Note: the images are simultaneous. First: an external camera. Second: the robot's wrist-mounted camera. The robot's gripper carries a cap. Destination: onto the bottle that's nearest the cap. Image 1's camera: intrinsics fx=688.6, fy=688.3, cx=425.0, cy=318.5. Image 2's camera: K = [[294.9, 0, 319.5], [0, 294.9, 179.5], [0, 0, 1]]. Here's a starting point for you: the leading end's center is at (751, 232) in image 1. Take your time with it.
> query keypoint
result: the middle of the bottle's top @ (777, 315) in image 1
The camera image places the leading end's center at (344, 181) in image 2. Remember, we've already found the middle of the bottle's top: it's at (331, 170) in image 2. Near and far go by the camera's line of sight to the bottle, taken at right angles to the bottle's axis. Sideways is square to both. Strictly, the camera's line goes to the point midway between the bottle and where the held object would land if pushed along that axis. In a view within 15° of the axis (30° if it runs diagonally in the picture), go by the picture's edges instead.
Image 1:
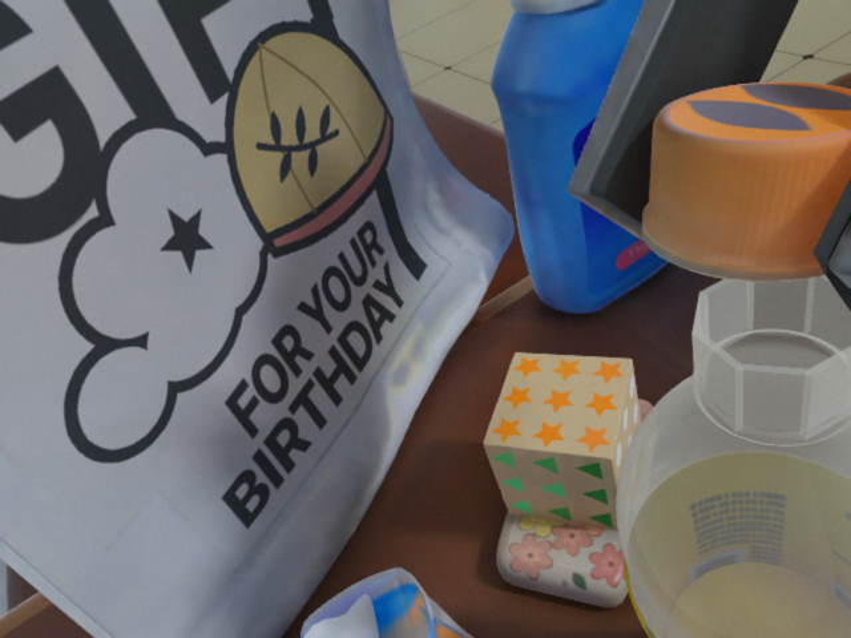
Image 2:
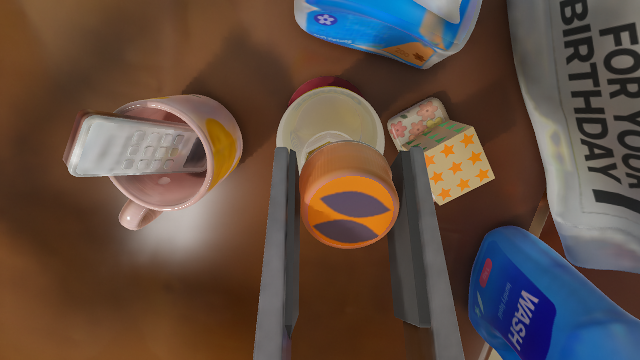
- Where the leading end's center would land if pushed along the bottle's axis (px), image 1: (750, 307)
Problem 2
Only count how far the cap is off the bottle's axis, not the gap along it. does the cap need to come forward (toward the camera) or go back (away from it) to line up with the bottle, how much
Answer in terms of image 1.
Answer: forward, 1.8 mm
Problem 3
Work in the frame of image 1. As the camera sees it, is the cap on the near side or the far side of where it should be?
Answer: the far side
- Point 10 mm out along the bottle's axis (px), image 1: (779, 270)
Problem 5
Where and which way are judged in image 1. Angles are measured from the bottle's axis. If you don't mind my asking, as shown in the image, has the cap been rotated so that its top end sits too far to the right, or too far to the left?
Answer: Its top end sits 4° too far to the right.
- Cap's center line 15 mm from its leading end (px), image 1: (762, 141)
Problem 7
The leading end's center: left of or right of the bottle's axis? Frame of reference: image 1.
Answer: Left
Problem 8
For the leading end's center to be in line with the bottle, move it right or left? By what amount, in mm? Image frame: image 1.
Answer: Right, 4.3 mm
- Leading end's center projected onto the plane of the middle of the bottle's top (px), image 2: (342, 169)
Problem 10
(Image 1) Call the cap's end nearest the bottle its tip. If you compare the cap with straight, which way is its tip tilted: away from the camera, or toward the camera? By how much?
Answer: Toward the camera, 11 degrees
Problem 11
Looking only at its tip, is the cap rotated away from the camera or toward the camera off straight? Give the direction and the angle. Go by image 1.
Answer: Toward the camera, 11°
